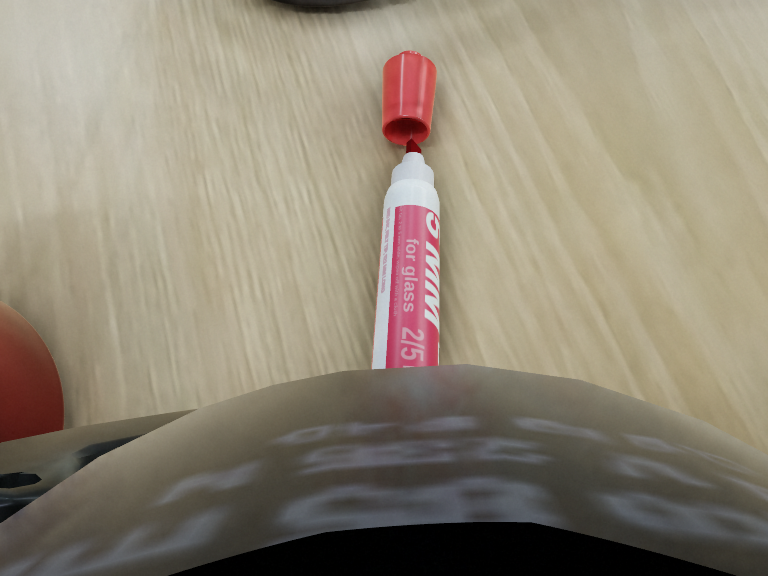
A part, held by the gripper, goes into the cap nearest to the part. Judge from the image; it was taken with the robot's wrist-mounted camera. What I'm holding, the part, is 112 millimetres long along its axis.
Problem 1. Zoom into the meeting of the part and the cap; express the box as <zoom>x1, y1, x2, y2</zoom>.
<zoom>360, 110, 500, 250</zoom>
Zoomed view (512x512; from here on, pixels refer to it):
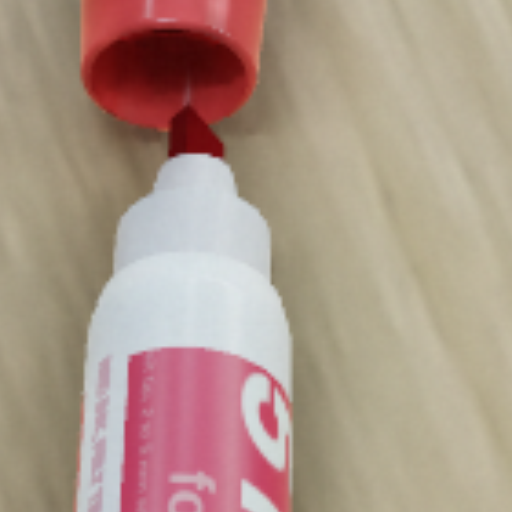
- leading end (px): [190, 117]
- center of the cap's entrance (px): [167, 78]
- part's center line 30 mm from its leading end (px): [178, 399]
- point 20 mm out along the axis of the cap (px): [155, 277]
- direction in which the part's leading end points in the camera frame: [0.05, -0.86, 0.51]
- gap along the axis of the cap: 1.8 mm
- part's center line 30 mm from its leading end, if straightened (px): [172, 421]
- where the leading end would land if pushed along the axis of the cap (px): [191, 100]
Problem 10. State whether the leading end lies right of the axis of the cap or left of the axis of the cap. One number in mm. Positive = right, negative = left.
2.1
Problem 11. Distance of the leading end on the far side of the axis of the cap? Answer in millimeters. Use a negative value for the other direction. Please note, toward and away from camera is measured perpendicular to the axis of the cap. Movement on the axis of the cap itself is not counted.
2.8
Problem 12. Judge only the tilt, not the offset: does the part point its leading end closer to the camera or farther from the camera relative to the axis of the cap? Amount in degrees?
farther, 6 degrees
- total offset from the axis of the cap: 3.5 mm
